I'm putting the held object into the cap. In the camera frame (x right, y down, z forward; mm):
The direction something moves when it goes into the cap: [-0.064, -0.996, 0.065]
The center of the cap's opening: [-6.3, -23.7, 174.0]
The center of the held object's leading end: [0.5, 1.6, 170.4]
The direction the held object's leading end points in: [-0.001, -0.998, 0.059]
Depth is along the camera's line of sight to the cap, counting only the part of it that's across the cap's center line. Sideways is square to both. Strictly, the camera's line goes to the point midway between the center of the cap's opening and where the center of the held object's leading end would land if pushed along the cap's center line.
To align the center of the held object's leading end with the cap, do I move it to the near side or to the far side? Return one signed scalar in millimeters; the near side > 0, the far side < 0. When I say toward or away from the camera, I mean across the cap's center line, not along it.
-2.0
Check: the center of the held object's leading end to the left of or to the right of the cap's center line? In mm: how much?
5.2 mm right
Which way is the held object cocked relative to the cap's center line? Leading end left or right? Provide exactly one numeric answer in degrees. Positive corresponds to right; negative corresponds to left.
4
